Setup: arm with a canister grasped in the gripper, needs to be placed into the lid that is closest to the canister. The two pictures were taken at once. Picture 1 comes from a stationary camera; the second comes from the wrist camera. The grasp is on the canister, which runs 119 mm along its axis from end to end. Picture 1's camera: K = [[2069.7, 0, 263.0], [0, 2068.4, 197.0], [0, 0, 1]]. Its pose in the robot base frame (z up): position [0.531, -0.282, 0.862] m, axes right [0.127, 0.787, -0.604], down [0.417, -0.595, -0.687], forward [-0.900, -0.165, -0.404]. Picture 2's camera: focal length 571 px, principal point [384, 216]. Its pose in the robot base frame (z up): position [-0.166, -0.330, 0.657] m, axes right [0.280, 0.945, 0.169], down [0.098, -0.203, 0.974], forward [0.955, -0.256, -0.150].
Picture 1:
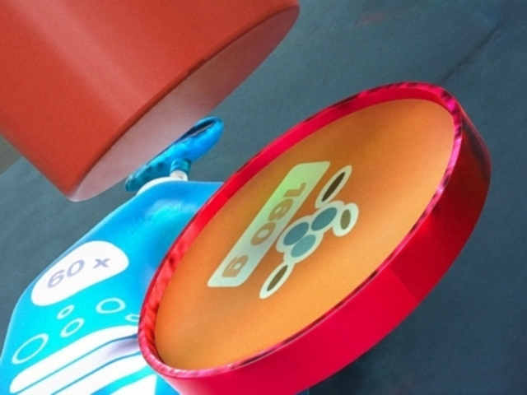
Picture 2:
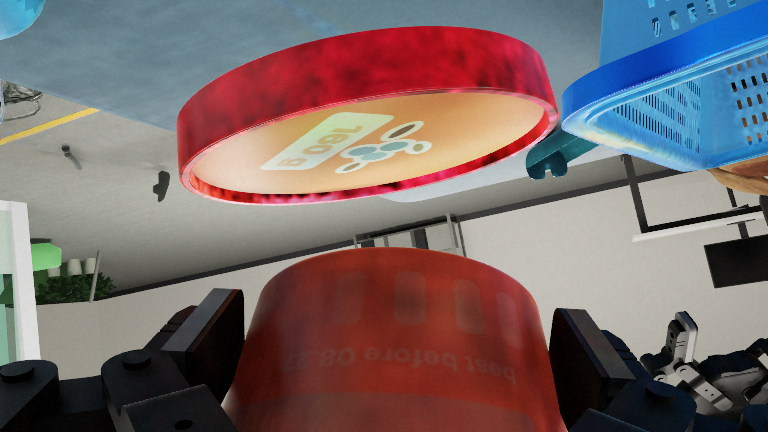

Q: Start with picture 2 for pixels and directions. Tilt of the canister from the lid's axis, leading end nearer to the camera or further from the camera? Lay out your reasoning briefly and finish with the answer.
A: If it were straight, the canister would be seen about 91° from end-on
It's seen about 65° from end-on
Its back end leans 91 - 65 = 26° nearer to the camera, so its leading end points further from the camera
Final answer: Further
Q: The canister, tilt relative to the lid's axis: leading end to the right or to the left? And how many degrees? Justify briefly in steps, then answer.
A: Leading end at [397, 316]
20 mm back along its center line: [394, 380]
If it were straight, that would be at [408, 382]
The difference has a component of 13.3 px to the left
At about 3.43 px/mm, that's 13.3 / 3.43 = 3.9 mm
Its back end leans asin(3.9 / 20) = 11° that way, so its leading end points to the right
Final answer: Right, 11°
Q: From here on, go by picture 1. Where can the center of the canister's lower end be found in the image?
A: [188, 106]
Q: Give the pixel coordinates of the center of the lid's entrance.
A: [294, 223]
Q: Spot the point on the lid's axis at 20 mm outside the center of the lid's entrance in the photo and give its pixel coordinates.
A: [252, 175]
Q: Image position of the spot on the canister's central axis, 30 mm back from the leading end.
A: [118, 24]
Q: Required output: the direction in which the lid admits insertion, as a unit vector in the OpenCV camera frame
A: [0.60, 0.69, 0.40]
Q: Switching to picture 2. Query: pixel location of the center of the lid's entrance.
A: [372, 162]
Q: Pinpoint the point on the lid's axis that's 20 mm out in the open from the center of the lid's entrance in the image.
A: [382, 224]
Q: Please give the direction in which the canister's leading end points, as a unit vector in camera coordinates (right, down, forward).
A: [0.05, -0.82, 0.57]
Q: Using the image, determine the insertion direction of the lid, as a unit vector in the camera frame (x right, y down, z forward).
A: [-0.17, -0.97, 0.15]
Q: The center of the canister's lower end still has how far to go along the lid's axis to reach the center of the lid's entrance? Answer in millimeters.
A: 48.4 mm
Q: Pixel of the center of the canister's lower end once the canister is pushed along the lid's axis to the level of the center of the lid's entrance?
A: [370, 163]
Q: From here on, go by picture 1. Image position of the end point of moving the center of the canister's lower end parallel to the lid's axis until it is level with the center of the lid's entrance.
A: [293, 225]
